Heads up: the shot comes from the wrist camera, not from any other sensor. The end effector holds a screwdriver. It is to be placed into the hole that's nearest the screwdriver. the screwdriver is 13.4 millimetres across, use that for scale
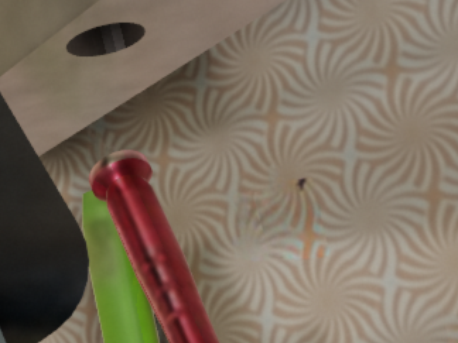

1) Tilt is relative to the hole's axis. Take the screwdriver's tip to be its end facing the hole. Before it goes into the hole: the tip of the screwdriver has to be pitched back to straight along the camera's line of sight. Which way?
Toward the lens
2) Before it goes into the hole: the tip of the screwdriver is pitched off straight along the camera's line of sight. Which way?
Away from the lens
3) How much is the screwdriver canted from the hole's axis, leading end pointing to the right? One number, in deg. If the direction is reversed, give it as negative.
-8.4
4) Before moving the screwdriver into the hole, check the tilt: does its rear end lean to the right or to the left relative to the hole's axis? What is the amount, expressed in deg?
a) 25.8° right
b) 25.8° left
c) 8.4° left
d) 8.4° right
d
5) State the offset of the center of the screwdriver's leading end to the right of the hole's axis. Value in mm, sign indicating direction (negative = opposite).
-4.2
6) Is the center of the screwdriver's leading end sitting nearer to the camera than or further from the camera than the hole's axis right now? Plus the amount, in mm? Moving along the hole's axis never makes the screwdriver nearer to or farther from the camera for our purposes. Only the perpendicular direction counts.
1.7 mm nearer
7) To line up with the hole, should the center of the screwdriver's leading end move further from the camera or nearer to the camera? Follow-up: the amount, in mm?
1.7 mm further
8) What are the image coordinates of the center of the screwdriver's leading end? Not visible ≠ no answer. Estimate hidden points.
(117, 169)
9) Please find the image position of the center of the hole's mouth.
(105, 40)
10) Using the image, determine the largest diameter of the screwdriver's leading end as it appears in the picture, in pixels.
63
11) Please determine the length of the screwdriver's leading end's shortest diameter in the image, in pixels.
40
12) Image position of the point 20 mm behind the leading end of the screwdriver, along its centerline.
(148, 238)
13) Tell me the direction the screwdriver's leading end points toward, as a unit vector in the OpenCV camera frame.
[-0.31, -0.70, 0.65]
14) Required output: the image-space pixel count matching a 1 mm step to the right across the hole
4.5
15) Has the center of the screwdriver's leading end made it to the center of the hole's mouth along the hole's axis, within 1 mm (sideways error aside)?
No
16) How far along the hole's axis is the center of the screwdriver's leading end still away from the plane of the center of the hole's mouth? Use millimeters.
29.9 mm
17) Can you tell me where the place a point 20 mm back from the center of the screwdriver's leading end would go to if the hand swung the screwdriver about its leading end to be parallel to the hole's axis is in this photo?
(138, 258)
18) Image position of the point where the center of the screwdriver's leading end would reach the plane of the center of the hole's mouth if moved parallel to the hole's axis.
(86, 41)
